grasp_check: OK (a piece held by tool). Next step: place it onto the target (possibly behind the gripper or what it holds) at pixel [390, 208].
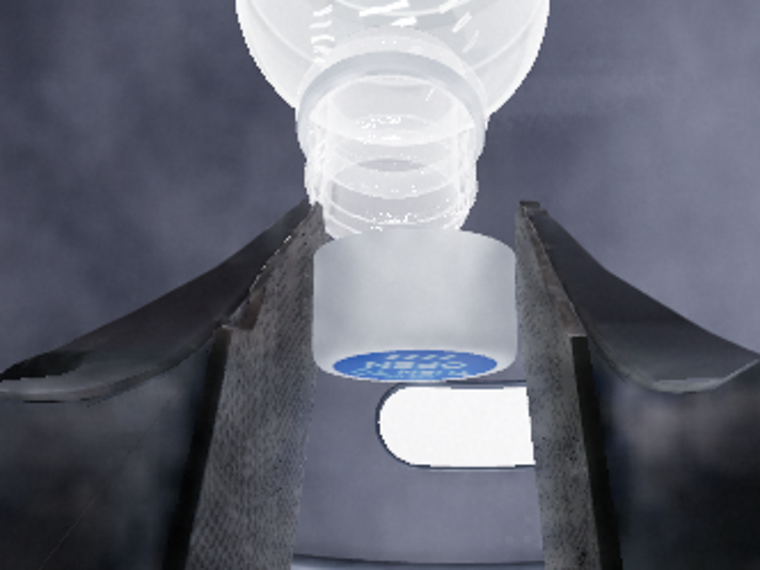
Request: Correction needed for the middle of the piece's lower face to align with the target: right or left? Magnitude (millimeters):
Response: 3.8 mm left
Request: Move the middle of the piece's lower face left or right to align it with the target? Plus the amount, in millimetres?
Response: 3.8 mm left
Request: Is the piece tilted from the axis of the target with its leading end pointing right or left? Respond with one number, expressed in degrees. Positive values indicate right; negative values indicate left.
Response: 0
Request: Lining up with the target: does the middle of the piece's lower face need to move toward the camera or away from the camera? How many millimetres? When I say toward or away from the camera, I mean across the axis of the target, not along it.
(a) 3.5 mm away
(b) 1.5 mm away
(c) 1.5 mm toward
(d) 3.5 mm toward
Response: d
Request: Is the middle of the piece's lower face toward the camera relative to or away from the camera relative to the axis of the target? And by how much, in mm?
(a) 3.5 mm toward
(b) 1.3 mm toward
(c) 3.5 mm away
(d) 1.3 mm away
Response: c
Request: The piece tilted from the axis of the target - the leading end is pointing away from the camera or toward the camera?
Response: toward
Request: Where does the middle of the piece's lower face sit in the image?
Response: (415, 260)
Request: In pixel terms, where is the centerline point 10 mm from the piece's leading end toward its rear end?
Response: (415, 324)
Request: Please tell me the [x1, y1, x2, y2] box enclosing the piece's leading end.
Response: [313, 226, 515, 288]
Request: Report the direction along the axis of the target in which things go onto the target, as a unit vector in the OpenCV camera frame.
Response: [-0.05, -0.79, 0.61]
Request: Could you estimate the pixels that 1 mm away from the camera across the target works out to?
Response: 4.2
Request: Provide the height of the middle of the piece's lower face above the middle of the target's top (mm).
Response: 7.7
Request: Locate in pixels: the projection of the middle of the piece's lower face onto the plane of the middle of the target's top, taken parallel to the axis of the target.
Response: (414, 222)
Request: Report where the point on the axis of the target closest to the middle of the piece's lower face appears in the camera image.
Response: (390, 246)
